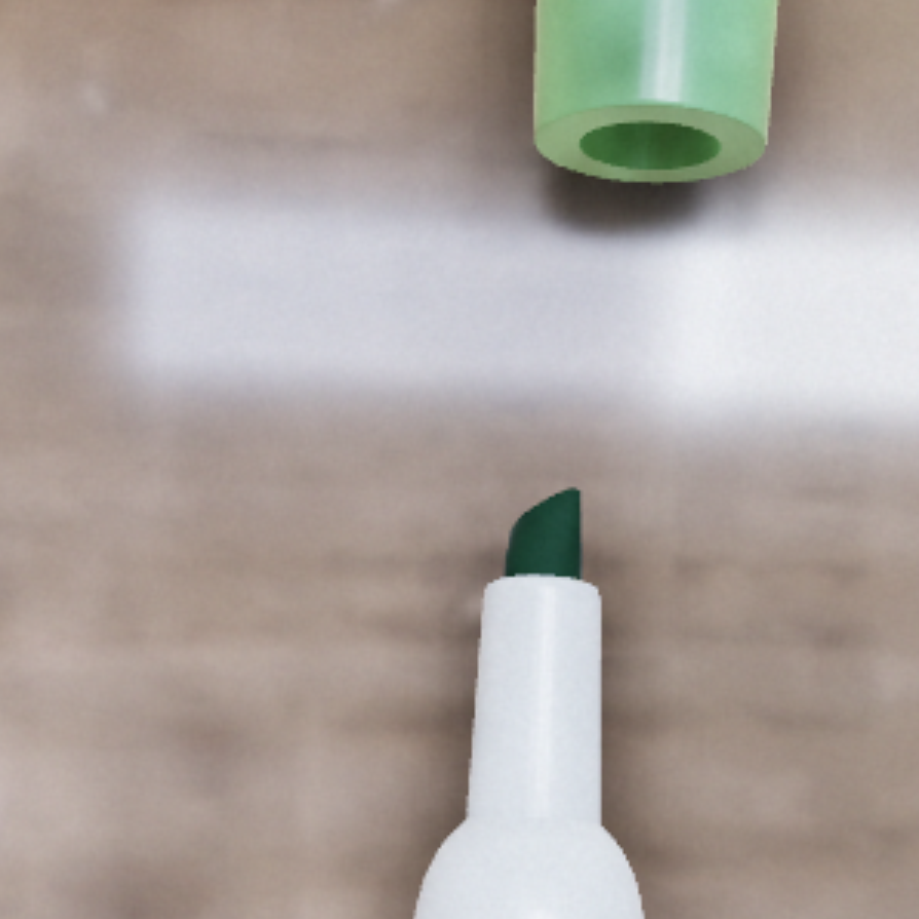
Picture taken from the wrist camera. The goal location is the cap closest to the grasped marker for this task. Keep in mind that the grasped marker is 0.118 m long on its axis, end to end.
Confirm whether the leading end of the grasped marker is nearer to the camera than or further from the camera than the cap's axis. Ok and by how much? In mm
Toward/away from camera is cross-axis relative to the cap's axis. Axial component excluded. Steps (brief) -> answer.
Leading end at [558, 489], cap at [649, 146]
Gap along the axis ≈ 22.8 mm
Pushed straight in, it lands at [573, 156]
Its miss has a component of 12.6 px further from the camera
Scale that way ≈ 4.91 px/mm
Offset = 12.6 / 4.91 = 2.6 mm
Answer: further, 2.6 mm
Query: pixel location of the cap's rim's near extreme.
[652, 121]
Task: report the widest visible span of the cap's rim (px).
141 px
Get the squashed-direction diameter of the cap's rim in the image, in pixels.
47 px
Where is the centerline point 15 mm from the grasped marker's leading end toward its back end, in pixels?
[549, 706]
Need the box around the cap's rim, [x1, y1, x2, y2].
[579, 121, 720, 169]
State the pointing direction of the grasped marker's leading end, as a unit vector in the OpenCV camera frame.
[0.04, -1.00, 0.01]
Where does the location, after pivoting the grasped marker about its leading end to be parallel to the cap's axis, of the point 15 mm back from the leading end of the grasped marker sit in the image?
[548, 706]
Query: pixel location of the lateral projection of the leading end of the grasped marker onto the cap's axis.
[633, 485]
